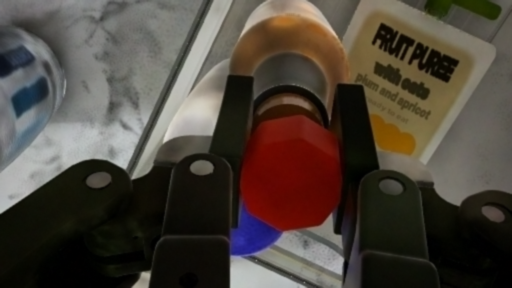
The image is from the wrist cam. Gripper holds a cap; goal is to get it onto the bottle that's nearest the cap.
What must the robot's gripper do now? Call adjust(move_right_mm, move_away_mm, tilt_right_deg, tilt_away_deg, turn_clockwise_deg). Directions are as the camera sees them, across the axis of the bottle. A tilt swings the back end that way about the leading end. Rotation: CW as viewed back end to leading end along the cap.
adjust(-0.8, -0.6, 2, -3, 0)
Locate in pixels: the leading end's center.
x=291, y=161
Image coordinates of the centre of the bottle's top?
x=287, y=140
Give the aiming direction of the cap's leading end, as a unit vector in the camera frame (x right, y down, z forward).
[0.07, -0.41, 0.91]
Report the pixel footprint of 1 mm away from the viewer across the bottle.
3.5
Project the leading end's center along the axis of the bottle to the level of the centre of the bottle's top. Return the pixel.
x=290, y=142
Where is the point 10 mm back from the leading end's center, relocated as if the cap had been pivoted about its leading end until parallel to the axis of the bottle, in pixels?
x=292, y=178
